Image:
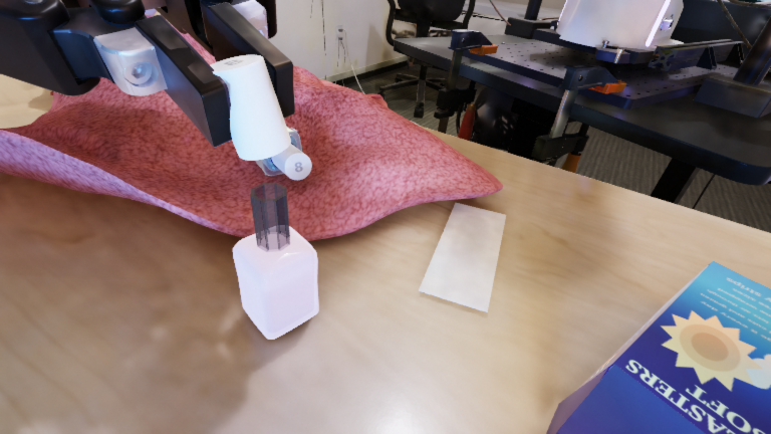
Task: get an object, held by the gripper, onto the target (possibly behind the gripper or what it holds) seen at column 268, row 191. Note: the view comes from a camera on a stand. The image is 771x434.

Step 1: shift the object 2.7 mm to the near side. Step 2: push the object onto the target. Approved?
No. That move goes the wrong way. Swing the object's upper end 13° right, pivoting on its lower end. Move the object 2.7 mm to the far side. Then slide it straight on.
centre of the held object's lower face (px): [265, 147]
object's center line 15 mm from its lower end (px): [248, 104]
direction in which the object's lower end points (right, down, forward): [0.14, 0.79, 0.60]
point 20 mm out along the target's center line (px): [263, 141]
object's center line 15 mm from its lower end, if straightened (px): [260, 103]
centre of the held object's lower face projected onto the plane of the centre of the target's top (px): [270, 195]
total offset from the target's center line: 2.8 mm
